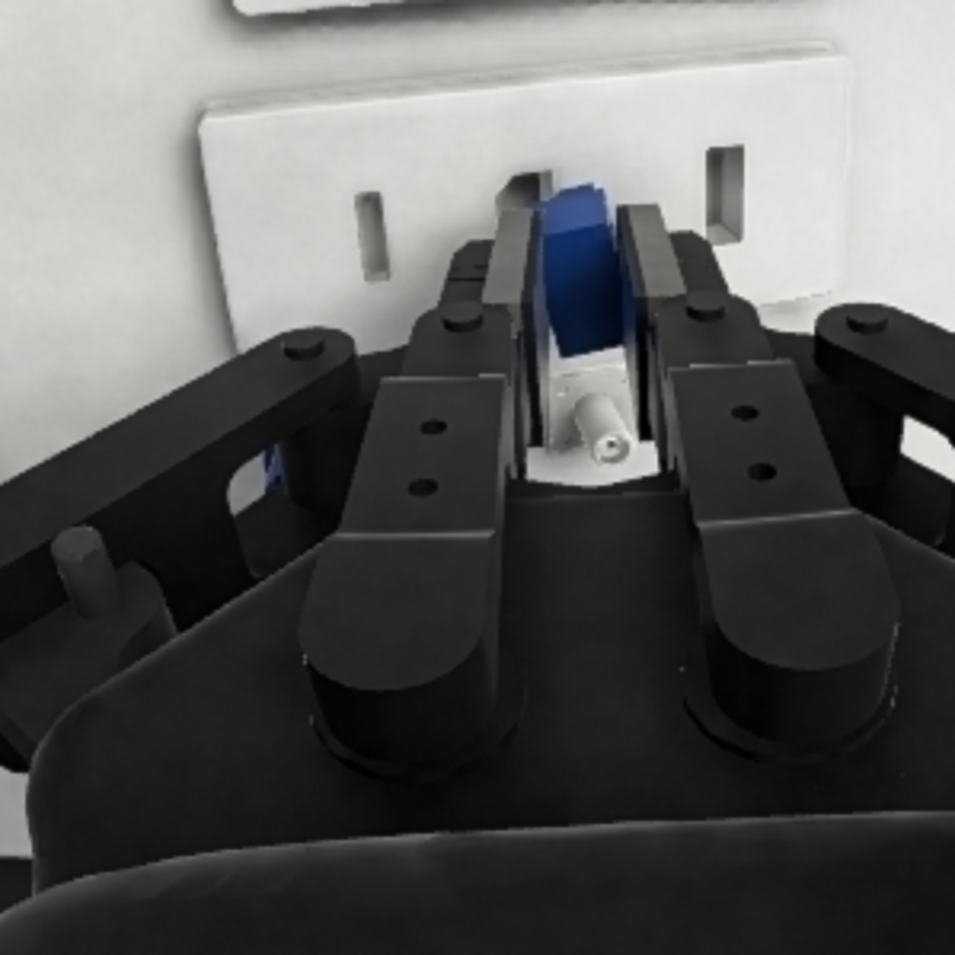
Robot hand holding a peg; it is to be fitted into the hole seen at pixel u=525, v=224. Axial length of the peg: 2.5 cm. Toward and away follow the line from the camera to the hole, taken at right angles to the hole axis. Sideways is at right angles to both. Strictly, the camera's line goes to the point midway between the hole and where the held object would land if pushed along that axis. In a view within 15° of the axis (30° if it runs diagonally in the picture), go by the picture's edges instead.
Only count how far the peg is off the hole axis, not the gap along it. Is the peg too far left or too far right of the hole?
right
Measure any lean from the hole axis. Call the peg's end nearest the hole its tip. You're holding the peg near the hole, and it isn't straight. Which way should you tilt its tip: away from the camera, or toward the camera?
toward
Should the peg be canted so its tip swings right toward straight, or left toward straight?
Left
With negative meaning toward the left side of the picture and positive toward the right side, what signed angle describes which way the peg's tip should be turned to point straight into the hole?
-11.8°
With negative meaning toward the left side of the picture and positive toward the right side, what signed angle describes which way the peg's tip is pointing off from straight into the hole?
+11.8°
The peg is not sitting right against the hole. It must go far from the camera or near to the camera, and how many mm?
Near to the camera, by 6 mm.
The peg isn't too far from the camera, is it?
Yes, it is.
